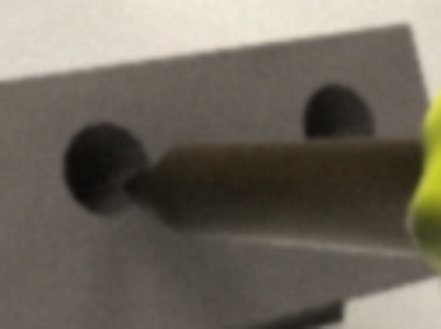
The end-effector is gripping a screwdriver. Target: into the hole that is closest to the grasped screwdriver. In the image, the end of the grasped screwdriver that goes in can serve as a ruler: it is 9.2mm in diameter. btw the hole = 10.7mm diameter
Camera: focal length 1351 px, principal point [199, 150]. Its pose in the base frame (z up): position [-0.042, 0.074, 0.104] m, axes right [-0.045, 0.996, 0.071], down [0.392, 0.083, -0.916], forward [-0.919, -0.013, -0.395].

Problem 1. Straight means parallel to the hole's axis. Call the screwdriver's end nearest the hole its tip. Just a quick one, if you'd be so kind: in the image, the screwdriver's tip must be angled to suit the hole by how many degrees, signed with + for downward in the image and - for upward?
+10°
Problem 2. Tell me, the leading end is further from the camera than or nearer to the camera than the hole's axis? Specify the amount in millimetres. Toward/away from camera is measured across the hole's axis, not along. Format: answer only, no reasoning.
0 mm
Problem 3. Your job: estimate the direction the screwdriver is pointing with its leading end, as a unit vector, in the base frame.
[-0.77, -0.51, -0.39]
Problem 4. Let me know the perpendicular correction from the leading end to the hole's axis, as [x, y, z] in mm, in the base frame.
[-0.6, -1.3, 1.9]
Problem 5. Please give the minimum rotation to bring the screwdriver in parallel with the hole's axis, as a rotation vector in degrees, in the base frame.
[5, -9, 1]
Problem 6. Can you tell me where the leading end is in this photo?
[122, 186]
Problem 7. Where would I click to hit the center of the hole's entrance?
[107, 169]
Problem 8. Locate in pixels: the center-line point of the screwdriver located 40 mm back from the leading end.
[338, 193]
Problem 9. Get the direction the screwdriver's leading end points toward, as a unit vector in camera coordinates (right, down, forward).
[-0.50, 0.01, 0.87]
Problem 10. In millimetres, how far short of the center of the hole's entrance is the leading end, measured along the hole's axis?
1 mm
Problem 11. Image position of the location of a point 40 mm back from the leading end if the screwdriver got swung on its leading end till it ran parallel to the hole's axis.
[328, 109]
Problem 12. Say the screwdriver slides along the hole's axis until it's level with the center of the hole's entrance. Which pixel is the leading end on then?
[117, 188]
